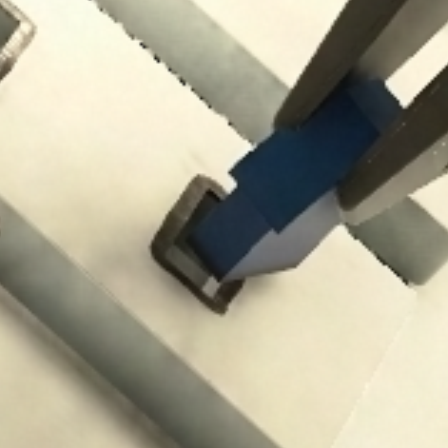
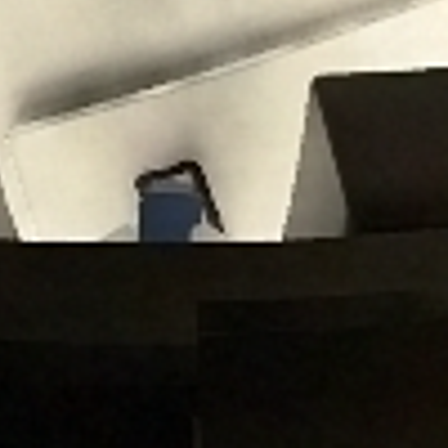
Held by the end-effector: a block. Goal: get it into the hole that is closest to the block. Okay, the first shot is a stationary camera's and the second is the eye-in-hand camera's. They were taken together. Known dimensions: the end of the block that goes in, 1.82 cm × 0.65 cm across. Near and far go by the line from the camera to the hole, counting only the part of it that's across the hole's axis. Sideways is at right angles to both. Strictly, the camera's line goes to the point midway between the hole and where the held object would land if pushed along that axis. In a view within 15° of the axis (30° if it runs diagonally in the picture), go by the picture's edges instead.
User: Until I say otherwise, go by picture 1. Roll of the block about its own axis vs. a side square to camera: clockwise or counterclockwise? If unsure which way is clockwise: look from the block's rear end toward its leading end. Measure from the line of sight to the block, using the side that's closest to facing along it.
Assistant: clockwise
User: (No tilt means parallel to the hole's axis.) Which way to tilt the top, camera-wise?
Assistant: Toward the camera.
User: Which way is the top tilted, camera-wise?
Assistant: Away from the camera.
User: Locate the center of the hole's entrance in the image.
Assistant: (210, 243)
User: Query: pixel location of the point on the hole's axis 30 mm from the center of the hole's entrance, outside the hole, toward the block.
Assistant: (374, 77)
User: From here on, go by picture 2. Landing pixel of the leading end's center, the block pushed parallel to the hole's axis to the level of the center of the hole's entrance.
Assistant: (165, 227)
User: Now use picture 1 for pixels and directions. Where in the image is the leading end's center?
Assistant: (240, 254)
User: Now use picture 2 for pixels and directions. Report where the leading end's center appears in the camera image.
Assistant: (165, 230)
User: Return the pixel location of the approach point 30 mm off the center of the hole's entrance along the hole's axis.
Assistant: (185, 284)
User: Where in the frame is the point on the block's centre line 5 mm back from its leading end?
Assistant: (165, 240)
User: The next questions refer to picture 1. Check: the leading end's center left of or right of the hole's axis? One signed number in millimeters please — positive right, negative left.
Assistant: 3.3
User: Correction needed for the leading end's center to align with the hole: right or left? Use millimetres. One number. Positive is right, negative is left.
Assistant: -3.3
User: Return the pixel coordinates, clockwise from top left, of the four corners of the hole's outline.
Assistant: (207, 187), (256, 230), (212, 300), (163, 255)
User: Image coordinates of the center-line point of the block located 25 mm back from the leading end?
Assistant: (380, 110)
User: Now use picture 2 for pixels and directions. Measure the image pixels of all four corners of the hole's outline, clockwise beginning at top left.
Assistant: (146, 183), (190, 171), (225, 271), (181, 284)
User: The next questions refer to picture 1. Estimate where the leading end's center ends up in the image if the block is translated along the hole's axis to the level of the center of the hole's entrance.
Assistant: (228, 266)
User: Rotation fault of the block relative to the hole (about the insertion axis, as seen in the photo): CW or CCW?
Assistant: CW
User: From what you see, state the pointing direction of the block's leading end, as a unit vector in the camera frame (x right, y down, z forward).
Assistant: [-0.61, 0.66, 0.44]
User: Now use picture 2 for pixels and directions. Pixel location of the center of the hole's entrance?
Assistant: (186, 228)
